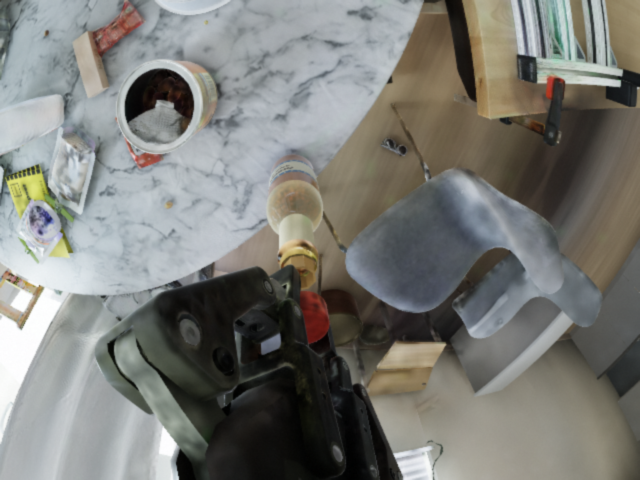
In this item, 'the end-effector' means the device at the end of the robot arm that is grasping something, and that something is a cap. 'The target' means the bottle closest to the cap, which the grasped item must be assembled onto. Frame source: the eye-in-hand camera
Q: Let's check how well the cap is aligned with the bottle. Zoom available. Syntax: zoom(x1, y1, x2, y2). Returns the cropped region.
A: zoom(240, 230, 350, 340)
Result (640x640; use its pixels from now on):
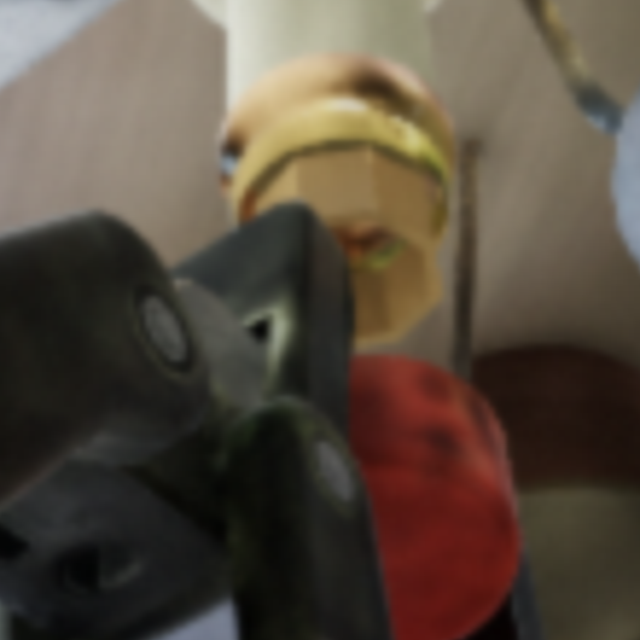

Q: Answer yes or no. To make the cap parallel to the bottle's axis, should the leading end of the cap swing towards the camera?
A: yes

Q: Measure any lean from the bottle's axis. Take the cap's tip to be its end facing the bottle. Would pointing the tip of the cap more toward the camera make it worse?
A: No
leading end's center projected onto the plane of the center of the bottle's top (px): [347, 267]

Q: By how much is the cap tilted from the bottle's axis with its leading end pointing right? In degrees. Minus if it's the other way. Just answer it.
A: 0
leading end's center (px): [366, 465]
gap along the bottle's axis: 26.6 mm
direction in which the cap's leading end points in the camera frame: [-0.11, -0.42, 0.90]
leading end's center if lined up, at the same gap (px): [370, 481]
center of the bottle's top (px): [350, 283]
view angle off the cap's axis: 39°
